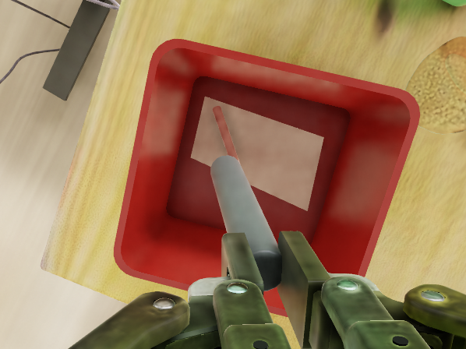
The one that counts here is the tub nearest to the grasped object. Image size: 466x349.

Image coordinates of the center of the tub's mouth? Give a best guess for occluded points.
(255, 190)

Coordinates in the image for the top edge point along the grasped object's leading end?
(226, 154)

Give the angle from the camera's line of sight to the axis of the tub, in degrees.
11

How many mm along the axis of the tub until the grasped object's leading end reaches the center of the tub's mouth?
Unclear when looking along the axis: roughly 0 to 21 mm. A side view would settle it.

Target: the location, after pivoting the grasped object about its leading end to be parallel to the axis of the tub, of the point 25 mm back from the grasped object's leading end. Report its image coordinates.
(223, 177)

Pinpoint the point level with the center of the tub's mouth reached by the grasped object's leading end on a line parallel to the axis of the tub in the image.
(225, 167)

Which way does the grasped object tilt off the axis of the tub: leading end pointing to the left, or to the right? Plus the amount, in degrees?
9° left

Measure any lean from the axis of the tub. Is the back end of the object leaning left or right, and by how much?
Right, 9°

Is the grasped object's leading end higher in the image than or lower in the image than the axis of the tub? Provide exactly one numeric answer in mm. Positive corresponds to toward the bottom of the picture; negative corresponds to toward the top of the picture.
-12

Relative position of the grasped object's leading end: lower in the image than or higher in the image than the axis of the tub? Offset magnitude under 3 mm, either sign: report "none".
Higher

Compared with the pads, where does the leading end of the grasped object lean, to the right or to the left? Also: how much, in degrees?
1° left

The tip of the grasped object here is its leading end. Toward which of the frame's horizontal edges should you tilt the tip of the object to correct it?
Toward the bottom edge
